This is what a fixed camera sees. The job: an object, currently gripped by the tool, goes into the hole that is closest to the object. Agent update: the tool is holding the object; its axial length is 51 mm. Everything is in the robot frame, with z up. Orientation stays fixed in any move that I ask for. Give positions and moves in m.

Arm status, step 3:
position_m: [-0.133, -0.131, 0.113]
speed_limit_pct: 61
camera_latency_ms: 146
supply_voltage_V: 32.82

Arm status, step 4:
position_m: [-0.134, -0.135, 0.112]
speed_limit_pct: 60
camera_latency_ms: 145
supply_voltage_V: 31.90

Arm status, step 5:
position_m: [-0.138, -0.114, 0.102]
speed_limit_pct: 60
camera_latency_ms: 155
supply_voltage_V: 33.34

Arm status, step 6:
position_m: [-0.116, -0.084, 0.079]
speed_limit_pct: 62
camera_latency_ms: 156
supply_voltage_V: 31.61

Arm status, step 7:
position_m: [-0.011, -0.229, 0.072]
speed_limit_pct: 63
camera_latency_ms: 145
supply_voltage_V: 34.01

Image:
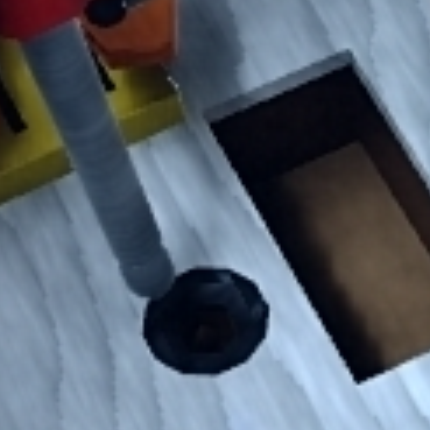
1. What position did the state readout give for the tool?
[-0.011, -0.229, 0.072]
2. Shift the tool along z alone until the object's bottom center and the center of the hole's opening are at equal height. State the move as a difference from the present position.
[0.000, 0.000, -0.001]
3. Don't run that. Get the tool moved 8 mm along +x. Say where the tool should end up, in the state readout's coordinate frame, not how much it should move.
[-0.003, -0.229, 0.072]
